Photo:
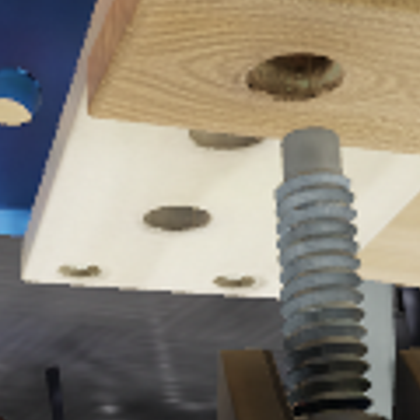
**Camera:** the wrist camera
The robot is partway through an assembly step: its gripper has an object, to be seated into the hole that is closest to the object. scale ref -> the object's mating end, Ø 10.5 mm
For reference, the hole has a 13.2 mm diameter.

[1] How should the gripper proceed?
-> Shift the object 2 mm left and 1 mm to the near side. Then push it straight in.
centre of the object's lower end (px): (309, 138)
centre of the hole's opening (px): (295, 78)
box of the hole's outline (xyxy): [248, 55, 341, 99]
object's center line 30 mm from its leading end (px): (325, 340)
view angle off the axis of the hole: 62°
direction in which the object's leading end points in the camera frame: [-0.01, -0.94, 0.35]
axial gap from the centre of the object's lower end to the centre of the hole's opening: 9 mm
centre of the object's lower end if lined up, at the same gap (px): (297, 134)
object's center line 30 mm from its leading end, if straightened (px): (319, 341)
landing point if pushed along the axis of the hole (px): (307, 81)
